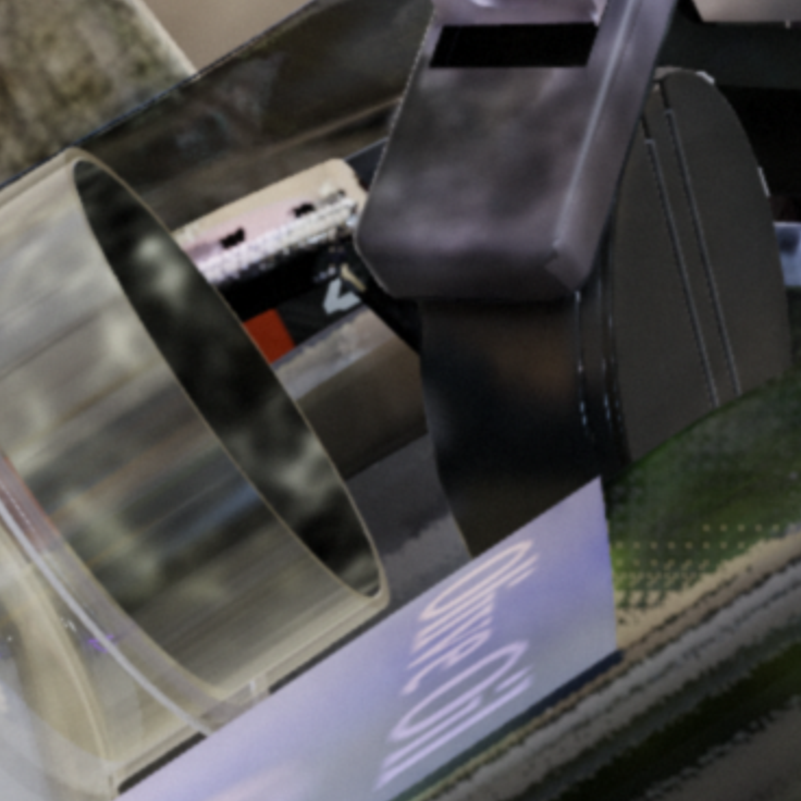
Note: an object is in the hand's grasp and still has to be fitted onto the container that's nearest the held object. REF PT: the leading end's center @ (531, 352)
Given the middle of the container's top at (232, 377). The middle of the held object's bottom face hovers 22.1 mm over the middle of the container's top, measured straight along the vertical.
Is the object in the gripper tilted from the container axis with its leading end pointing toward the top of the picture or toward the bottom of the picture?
up
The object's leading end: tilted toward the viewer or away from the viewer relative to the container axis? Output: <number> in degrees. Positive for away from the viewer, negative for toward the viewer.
+23
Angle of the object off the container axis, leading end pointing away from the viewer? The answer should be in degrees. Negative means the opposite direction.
+23
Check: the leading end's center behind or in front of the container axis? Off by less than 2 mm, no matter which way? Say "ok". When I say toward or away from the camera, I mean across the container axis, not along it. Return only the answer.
behind
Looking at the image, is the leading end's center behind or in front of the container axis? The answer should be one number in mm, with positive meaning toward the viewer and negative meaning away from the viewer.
-31.1
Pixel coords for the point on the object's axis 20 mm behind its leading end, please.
(712, 338)
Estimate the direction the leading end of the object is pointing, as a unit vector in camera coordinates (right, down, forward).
[-0.95, 0.07, 0.29]
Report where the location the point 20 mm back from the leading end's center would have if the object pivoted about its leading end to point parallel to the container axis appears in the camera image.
(691, 245)
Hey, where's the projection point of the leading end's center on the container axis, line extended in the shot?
(432, 244)
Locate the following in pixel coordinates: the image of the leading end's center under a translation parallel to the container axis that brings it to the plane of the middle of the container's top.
(353, 470)
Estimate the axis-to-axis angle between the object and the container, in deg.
34 degrees
